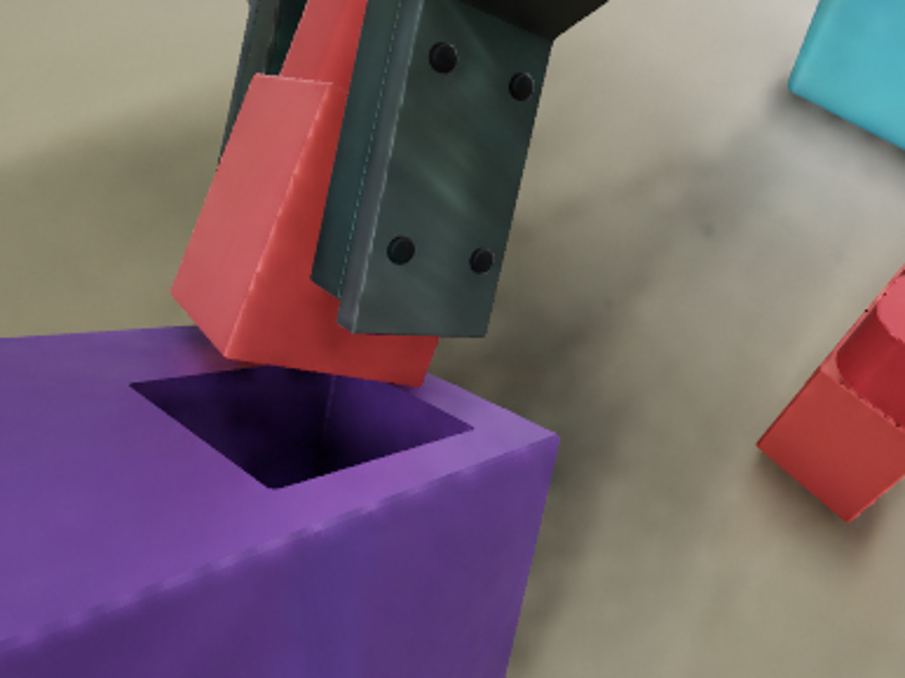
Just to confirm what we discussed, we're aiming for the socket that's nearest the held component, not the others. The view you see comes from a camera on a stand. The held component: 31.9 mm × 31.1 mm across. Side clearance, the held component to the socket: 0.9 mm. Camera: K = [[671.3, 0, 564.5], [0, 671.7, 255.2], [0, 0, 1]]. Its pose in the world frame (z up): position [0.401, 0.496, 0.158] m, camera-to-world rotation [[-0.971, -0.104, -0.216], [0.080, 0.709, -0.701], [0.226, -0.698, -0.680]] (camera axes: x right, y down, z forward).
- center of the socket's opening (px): (311, 407)
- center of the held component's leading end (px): (295, 340)
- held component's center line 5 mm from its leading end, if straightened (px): (300, 310)
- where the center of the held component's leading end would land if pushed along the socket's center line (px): (292, 360)
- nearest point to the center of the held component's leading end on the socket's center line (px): (316, 384)
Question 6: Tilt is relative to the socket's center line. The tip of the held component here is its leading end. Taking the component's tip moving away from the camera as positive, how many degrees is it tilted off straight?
-4°
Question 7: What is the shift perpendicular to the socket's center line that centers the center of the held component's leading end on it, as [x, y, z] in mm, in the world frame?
[-6.0, 15.0, 10.3]
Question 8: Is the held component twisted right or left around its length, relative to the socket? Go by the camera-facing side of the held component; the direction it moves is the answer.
left
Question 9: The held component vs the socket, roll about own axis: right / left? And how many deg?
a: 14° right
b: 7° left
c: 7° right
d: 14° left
d
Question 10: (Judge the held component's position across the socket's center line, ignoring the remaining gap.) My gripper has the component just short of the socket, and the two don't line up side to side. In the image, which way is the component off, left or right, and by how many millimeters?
Left, 4.0 mm
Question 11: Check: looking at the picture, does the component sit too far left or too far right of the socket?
Too far left
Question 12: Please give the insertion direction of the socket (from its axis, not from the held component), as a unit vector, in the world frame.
[0.08, 0.59, -0.80]
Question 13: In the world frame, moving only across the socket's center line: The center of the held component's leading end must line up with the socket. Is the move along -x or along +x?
-x
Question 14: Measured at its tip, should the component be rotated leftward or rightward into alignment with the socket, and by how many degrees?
Rightward, 10°
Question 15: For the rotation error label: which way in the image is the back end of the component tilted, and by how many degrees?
Right, 10°
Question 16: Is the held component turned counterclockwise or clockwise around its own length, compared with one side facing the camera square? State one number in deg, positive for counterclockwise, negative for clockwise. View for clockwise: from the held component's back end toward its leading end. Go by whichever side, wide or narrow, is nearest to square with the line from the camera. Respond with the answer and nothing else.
+26
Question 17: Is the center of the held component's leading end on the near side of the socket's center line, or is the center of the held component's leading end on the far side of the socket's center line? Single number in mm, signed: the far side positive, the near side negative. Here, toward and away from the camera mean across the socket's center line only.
+18.7
